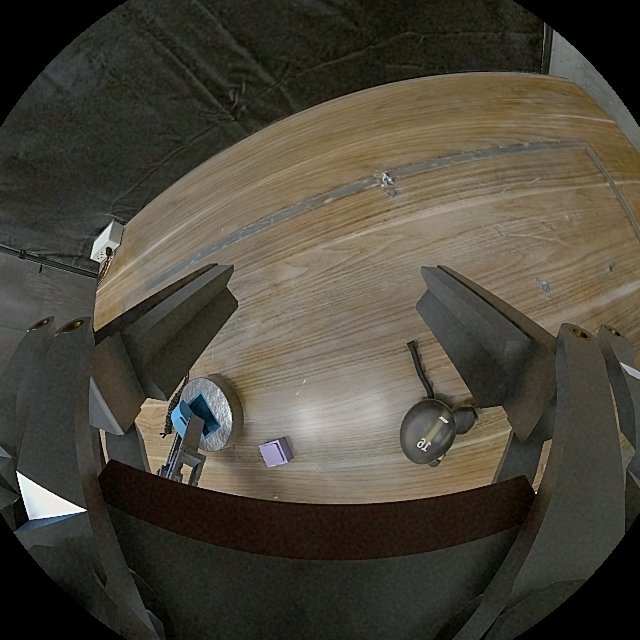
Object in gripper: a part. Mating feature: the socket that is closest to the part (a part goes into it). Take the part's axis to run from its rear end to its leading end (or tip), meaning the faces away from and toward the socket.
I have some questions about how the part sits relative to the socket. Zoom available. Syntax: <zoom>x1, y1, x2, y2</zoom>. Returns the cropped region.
<zoom>150, 360, 250, 460</zoom>
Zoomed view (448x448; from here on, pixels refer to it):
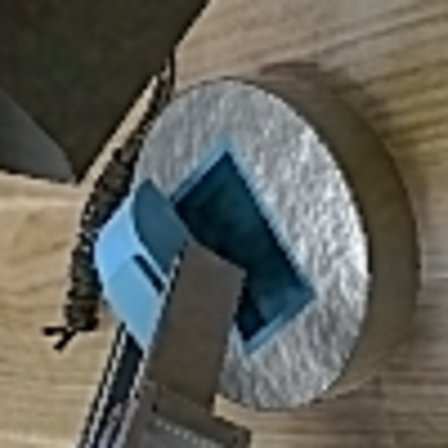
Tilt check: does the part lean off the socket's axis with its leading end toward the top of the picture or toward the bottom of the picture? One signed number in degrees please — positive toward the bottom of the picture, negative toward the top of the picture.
-16
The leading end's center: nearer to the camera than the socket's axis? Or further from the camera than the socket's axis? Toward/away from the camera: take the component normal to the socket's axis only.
Further
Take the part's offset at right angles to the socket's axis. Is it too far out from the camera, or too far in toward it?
Too far out from the camera, 18 mm.
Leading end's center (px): x=173, y=258
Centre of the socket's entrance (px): x=235, y=247
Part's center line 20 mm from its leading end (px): x=132, y=282
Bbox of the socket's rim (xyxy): [172, 148, 307, 344]
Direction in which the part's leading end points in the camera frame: [0.28, -0.10, 0.96]
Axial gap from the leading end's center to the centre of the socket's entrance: 13 mm
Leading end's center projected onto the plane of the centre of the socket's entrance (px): x=201, y=253
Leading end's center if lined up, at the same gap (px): x=208, y=252
